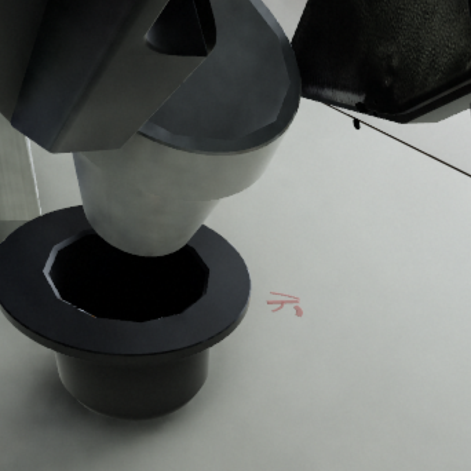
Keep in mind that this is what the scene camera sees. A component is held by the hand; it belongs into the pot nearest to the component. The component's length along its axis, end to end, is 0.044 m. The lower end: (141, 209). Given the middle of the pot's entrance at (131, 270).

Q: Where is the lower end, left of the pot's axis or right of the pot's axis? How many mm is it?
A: right, 2.5 mm
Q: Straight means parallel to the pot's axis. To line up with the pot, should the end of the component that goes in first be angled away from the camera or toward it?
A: toward
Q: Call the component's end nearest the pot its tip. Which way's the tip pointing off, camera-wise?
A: Away from the camera.
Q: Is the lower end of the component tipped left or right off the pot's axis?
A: left
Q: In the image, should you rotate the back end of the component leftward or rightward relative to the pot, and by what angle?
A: Leftward, 7.4°
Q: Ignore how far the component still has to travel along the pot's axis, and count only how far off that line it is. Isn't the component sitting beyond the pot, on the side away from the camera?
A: No
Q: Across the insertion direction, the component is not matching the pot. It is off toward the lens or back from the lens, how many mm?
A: Toward the lens, 1.4 mm.
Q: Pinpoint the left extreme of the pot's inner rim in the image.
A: (47, 267)
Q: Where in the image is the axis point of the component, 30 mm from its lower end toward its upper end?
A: (166, 109)
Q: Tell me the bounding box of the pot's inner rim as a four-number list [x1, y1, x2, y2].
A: [48, 227, 206, 319]
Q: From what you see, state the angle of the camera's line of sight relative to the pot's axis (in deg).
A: 50.8 degrees
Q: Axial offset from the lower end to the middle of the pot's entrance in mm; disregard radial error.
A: 16.3 mm
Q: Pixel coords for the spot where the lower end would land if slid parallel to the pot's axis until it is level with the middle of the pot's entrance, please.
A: (144, 275)
